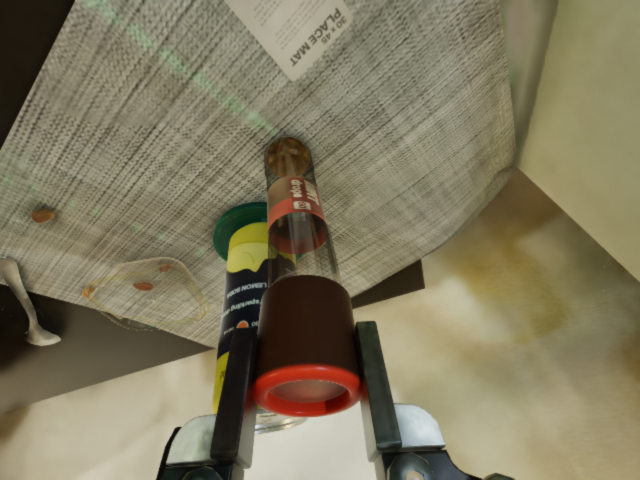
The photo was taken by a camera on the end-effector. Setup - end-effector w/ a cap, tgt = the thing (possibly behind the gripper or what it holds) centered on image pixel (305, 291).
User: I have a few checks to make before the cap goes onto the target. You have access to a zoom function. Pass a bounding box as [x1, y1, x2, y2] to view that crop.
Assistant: [230, 220, 420, 410]
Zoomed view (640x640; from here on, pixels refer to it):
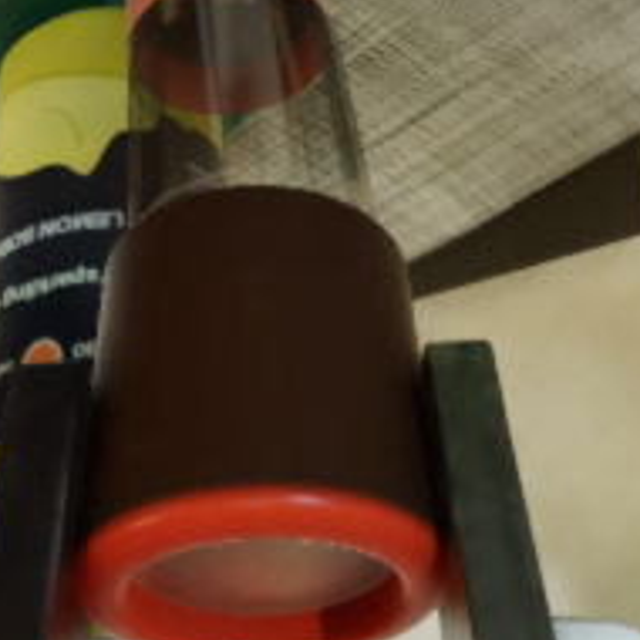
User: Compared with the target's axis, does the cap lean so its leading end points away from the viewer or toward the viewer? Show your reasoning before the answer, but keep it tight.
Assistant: If it were straight, the cap would be seen about 61° from end-on
It's seen about 54° from end-on
Its rear end leans 61 - 54 = 7° toward the viewer, so its leading end points away from the viewer
=> Away
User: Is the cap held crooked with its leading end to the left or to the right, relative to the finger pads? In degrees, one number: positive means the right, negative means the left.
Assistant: 1
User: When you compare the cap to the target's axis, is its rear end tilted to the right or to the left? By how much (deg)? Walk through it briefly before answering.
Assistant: Leading end at (257, 286)
30 mm back along its center line: (256, 524)
If it were straight, that would be at (286, 535)
The difference has a component of 27.6 px to the left
At about 9.54 px/mm, that's 27.6 / 9.54 = 2.9 mm
Its rear end leans asin(2.9 / 30) = 6° that way, so its leading end points to the right
=> 6° left
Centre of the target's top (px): (253, 239)
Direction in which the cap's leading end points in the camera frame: [-0.03, -0.65, 0.76]
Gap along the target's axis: 7.1 mm
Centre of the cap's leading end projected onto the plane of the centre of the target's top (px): (251, 238)
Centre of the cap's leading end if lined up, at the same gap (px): (259, 286)
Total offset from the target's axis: 0.3 mm
